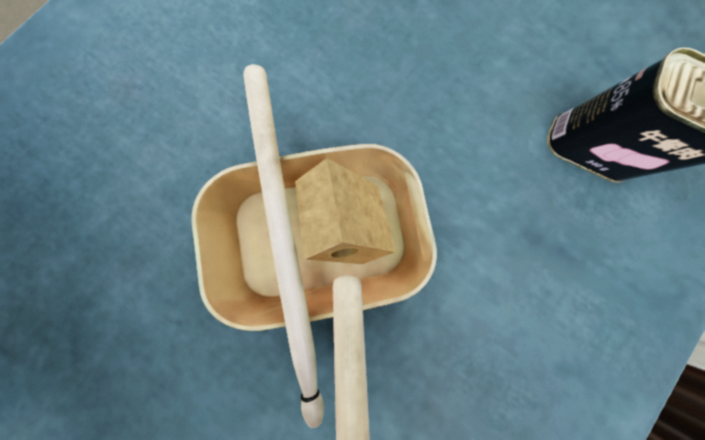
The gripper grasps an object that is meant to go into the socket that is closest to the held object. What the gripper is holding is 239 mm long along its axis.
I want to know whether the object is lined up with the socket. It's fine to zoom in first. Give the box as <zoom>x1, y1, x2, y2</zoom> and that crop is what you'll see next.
<zoom>290, 190, 470, 370</zoom>
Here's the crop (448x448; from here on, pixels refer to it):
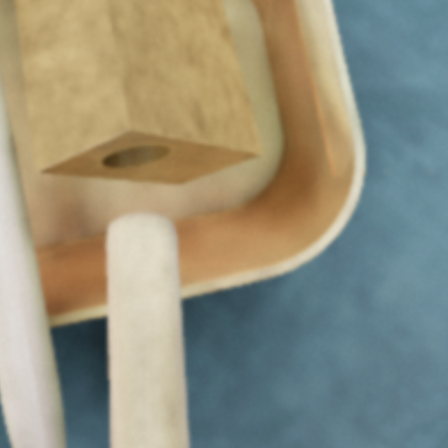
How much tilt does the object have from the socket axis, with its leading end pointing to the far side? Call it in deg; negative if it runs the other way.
0
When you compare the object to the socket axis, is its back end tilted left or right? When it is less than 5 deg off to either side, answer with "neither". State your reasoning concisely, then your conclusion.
Leading end at x=141, y=216
30 mm back along its center line: x=145, y=364
If it were straight, that would be at x=167, y=361
The difference has a component of 22.5 px left
At about 4.94 px/mm, that's 22.5 / 4.94 = 4.6 mm
Its back end leans asin(4.6 / 30) = 9° that way, so its leading end points right
So: Left
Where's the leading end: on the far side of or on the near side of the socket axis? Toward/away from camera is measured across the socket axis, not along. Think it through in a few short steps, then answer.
Leading end at x=141, y=216, socket at x=136, y=156
Gap along the axis ≈ 16.3 mm
Pushed straight in, it lands at x=128, y=147
Its miss has a component of 11.1 px to the near side
Scale that way ≈ 1.14 px/mm
Offset = 11.1 / 1.14 = 9.7 mm
So: Near side
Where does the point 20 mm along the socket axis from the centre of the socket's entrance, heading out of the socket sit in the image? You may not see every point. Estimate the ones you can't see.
x=151, y=237
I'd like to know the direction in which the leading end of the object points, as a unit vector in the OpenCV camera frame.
[-0.04, -0.92, 0.39]
